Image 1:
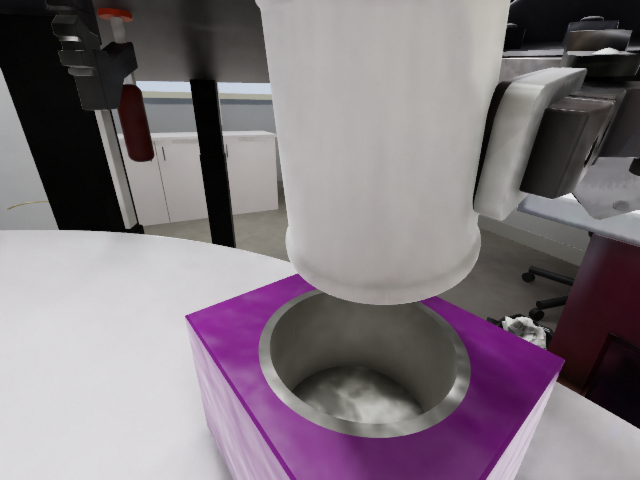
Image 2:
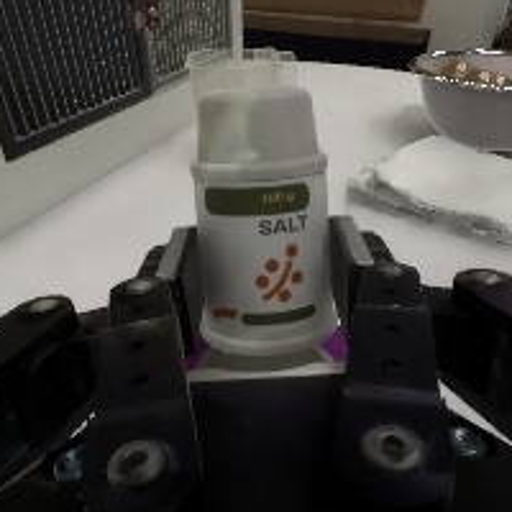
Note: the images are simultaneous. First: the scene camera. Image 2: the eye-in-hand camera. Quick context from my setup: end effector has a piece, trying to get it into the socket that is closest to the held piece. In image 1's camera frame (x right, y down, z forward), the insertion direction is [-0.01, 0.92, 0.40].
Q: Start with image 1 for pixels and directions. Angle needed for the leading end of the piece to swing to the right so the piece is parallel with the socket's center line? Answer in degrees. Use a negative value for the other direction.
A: -5

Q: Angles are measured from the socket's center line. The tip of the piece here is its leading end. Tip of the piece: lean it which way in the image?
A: Left

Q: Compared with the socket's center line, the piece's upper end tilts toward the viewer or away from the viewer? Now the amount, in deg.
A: Toward, 15°

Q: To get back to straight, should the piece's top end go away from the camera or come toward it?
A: Away

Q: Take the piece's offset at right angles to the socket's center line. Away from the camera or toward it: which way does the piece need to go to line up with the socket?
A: toward

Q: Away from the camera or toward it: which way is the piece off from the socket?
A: away
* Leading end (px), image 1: (377, 238)
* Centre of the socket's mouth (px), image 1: (360, 338)
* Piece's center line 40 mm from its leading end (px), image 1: (375, 51)
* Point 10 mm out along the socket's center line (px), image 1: (363, 308)
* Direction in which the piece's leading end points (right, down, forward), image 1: [0.13, 0.79, 0.60]
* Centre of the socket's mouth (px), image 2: (266, 376)
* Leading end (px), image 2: (269, 325)
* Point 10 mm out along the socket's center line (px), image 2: (267, 357)
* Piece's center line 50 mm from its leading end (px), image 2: (259, 162)
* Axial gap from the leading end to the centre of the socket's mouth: 28.6 mm
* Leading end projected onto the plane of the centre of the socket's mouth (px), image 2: (267, 384)
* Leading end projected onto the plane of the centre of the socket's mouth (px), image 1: (369, 330)

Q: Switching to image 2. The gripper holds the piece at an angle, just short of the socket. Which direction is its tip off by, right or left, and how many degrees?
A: Right, 5 degrees

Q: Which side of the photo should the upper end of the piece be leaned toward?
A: The right.

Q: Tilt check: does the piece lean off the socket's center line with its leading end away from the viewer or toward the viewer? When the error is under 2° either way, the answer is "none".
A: Toward

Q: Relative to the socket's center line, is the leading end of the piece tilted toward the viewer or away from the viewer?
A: Toward
